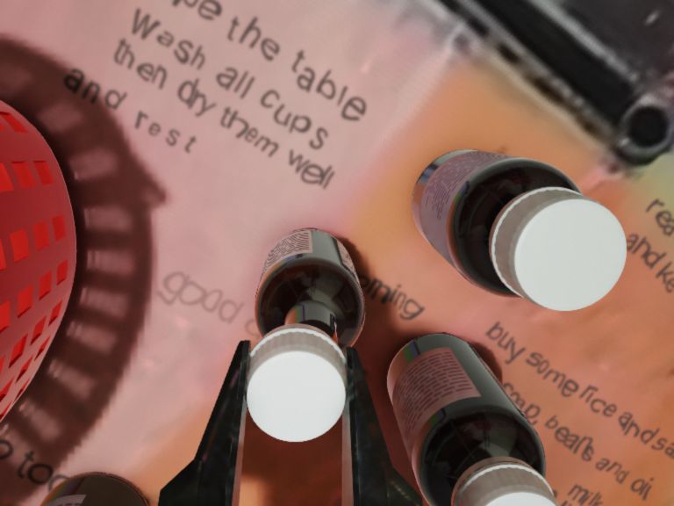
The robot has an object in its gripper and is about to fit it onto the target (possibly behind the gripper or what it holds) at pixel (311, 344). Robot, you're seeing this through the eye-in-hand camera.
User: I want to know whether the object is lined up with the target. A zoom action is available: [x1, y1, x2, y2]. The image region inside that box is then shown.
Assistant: [150, 240, 370, 460]
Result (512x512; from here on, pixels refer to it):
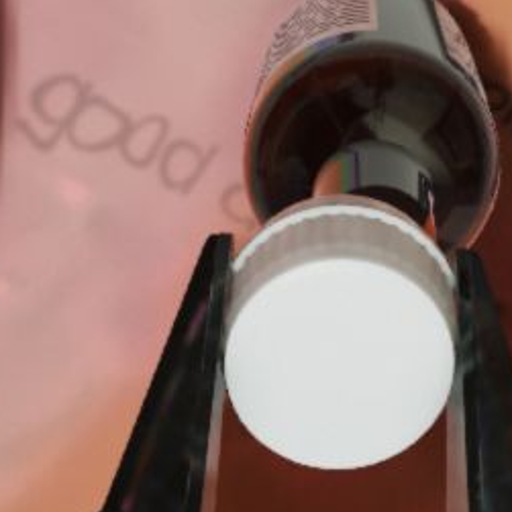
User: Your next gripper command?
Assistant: Move the object 4 mm right and 5 mm away from the camera. Then push it straight on.
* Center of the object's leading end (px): (340, 294)
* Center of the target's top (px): (375, 243)
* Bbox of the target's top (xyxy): [313, 185, 436, 300]
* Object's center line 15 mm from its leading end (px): (339, 365)
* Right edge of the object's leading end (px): (448, 291)
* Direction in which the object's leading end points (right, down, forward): [-0.06, -0.23, 0.97]
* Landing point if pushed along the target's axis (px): (342, 206)
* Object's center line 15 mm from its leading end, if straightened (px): (339, 364)
